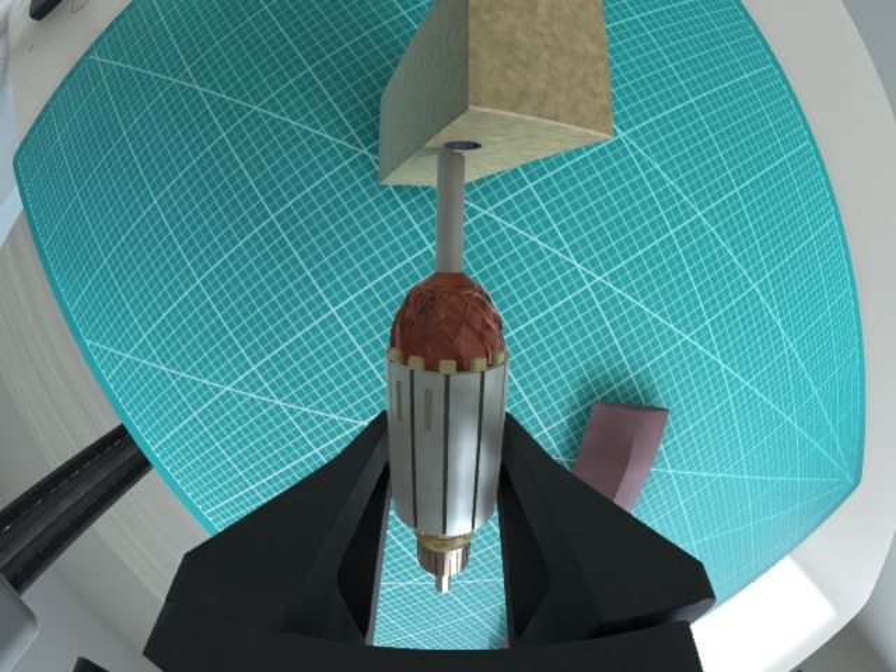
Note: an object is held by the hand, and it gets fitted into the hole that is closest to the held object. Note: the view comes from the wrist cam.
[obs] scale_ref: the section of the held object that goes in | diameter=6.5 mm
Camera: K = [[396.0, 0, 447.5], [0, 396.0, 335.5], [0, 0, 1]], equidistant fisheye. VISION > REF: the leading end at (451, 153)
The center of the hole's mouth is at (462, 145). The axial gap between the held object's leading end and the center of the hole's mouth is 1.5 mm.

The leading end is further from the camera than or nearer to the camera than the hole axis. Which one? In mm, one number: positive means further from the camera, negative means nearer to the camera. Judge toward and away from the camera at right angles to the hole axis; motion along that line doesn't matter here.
2.0

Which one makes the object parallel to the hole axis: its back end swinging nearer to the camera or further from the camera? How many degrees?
2.8° nearer

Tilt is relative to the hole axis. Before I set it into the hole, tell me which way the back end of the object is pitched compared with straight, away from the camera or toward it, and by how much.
Away from the camera by 2.8°

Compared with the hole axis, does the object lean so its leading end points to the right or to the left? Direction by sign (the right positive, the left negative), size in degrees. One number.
0.3

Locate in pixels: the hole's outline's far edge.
(462, 150)

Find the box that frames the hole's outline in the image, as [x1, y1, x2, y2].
[443, 140, 481, 150]

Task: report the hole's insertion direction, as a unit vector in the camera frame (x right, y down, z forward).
[0.01, -0.97, -0.23]

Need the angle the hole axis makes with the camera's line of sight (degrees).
75.9

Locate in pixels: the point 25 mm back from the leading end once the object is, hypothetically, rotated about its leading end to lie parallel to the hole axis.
(449, 257)

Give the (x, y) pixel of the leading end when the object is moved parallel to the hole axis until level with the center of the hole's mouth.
(451, 147)

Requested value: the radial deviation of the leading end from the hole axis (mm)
3.3
